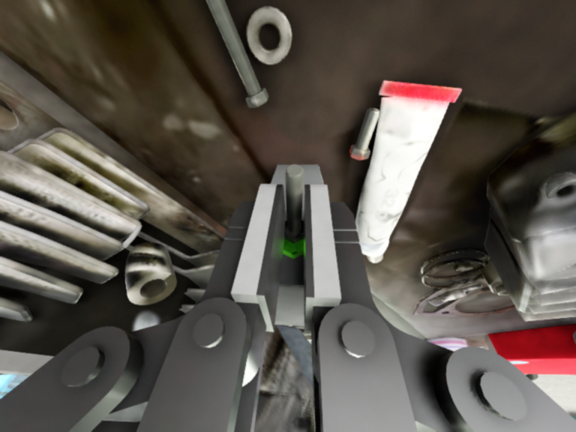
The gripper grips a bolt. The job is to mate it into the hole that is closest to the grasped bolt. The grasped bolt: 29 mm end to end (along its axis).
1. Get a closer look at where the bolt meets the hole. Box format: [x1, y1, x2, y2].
[240, 150, 370, 280]
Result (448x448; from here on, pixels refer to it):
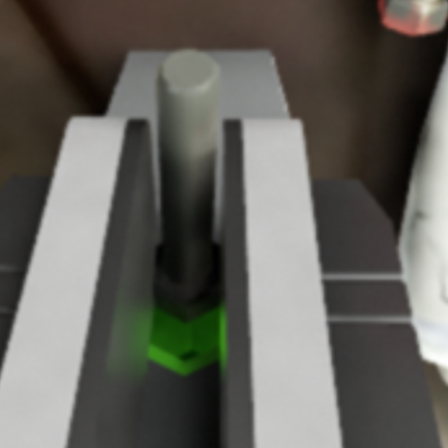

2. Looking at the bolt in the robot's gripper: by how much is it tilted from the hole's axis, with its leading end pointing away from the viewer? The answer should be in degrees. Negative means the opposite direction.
5

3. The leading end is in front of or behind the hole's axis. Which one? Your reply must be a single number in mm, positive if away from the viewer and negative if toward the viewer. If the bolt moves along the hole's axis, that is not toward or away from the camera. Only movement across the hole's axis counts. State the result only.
2.0

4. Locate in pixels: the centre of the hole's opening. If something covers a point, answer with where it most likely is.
[187, 308]

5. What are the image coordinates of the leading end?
[187, 288]

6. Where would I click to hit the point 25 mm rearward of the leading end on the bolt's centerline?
[183, 118]

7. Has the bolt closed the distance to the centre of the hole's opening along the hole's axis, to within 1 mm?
yes

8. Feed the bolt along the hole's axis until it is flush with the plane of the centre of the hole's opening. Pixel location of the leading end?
[187, 293]

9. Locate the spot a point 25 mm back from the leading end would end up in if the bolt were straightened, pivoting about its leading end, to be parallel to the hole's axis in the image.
[180, 101]
